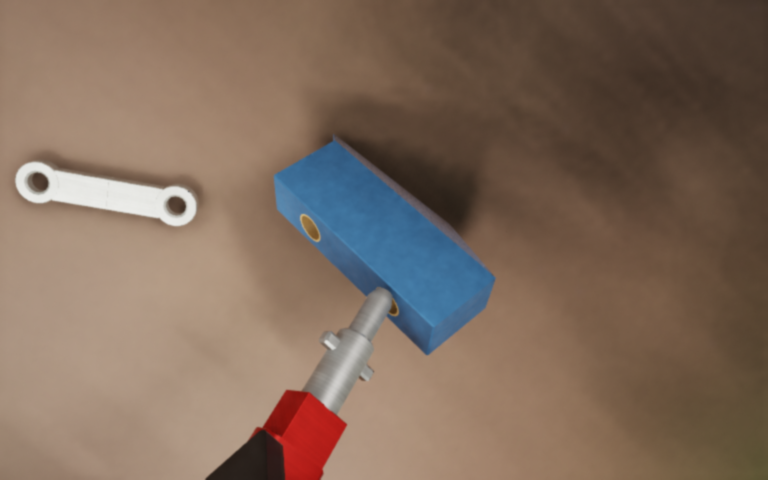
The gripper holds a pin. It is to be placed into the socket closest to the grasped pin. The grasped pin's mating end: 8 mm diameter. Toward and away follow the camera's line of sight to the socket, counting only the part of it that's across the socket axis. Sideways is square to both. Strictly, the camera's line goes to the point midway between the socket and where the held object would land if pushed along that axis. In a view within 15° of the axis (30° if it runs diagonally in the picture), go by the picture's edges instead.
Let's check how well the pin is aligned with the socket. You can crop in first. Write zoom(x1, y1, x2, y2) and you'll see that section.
zoom(290, 260, 420, 390)
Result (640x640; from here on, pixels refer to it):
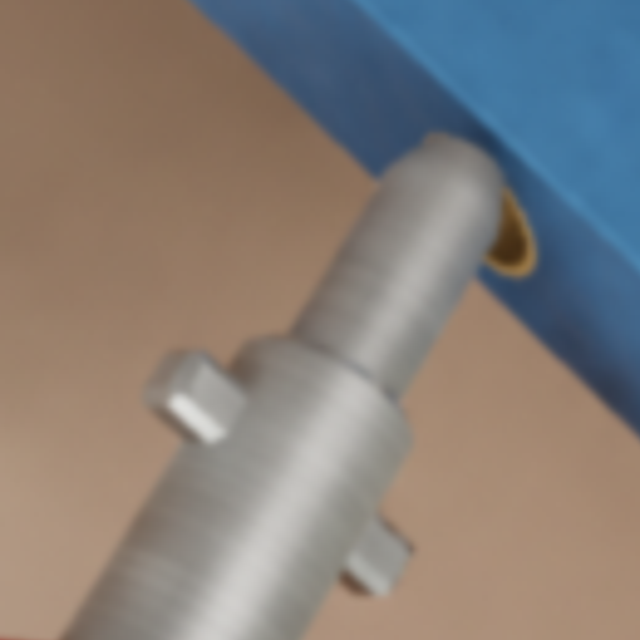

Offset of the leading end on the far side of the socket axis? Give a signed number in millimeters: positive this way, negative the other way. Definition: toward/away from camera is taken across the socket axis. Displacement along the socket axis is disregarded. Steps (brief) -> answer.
Leading end at (467,160), socket at (476,205)
Gap along the axis ≈ 1.1 mm
Pushed straight in, it lands at (480,150)
Its miss has a component of 35.0 px toward the camera
Scale that way ≈ 6.41 px/mm
Offset = 35.0 / 6.41 = 5.5 mm
Final answer: -5.5

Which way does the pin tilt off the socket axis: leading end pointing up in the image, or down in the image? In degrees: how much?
Up, 21°

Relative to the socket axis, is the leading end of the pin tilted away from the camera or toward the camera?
Away
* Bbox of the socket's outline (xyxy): [427, 143, 527, 267]
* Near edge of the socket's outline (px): (501,187)
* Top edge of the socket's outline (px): (433,145)
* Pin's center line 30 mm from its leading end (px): (228,560)
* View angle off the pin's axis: 64°
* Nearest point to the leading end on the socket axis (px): (464,214)
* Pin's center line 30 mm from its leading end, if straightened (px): (89,437)
